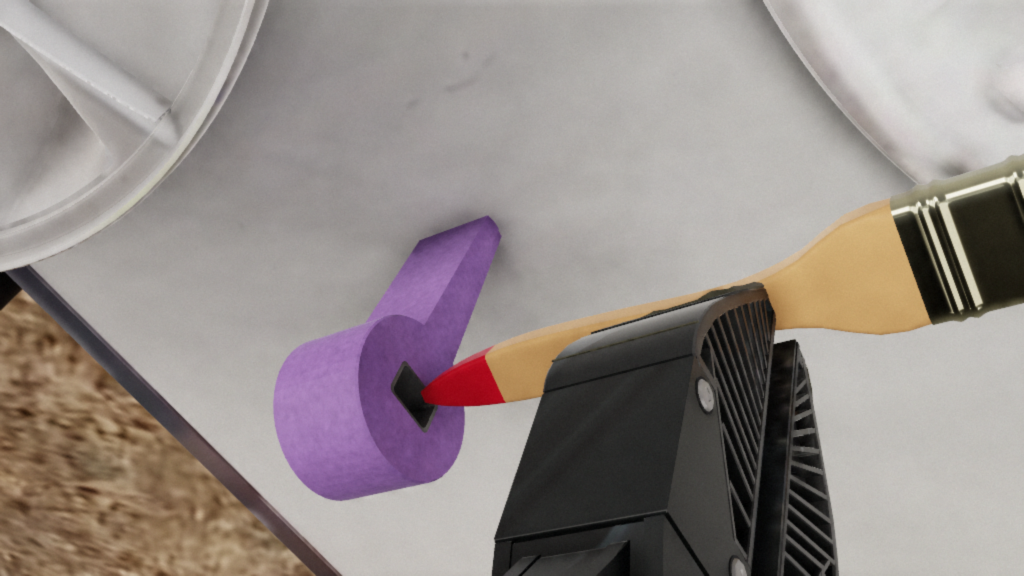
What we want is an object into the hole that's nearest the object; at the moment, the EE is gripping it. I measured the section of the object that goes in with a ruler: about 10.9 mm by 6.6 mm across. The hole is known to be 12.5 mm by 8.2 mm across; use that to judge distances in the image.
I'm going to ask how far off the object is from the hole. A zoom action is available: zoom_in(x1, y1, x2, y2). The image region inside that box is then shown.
zoom_in(340, 280, 570, 510)
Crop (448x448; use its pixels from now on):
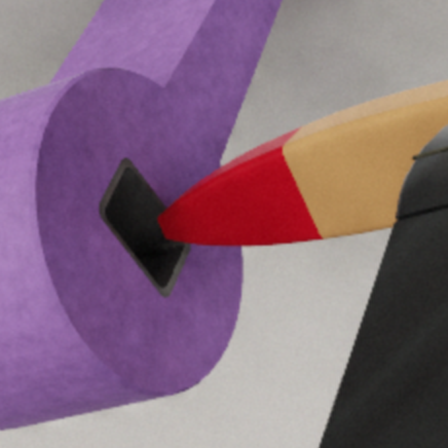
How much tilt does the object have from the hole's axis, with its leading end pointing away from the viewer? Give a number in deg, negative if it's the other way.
0
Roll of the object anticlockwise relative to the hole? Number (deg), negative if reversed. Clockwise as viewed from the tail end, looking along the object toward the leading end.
-17
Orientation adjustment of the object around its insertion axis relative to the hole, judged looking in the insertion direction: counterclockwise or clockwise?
counterclockwise
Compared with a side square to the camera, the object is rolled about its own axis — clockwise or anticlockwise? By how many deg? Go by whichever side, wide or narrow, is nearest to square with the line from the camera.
18 deg anticlockwise
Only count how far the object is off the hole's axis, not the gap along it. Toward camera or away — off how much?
4 mm away from the camera.
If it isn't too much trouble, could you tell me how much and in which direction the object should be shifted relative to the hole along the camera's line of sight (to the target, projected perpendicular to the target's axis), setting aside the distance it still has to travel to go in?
4 mm toward the camera
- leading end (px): [169, 221]
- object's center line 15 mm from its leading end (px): [277, 192]
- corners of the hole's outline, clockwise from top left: [127, 163], [187, 241], [164, 292], [102, 213]
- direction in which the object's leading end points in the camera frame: [-0.83, 0.27, 0.49]
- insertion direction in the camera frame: [-0.83, 0.26, 0.49]
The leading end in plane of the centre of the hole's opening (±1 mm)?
yes
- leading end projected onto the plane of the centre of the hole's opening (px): [167, 222]
